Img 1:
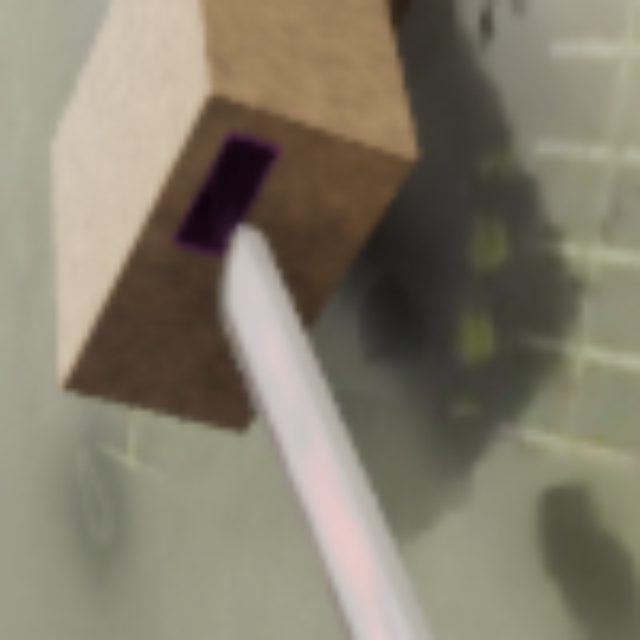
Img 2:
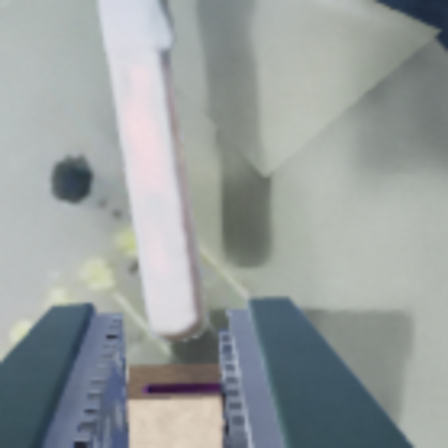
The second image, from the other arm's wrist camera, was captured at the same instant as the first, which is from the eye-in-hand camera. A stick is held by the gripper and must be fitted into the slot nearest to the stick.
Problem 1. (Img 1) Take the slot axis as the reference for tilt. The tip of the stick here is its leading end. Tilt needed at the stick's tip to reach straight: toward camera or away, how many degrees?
Toward, 2°
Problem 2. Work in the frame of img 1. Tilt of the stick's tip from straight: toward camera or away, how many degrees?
Away, 2°
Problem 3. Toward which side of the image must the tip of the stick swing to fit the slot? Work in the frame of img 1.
Right
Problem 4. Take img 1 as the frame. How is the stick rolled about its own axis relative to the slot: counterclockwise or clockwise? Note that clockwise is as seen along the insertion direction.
Counterclockwise
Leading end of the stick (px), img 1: (233, 257)
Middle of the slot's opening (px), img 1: (225, 196)
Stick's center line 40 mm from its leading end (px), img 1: (358, 564)
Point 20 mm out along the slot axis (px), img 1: (241, 340)
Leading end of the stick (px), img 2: (181, 341)
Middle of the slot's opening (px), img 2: (184, 388)
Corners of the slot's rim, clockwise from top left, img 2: (147, 385), (221, 383), (222, 391), (146, 393)
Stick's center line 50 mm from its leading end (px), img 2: (141, 74)
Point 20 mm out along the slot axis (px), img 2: (181, 284)
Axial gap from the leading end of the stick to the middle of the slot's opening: 9.2 mm
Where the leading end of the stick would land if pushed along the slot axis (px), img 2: (183, 388)
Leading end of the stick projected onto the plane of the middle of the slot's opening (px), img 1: (226, 194)
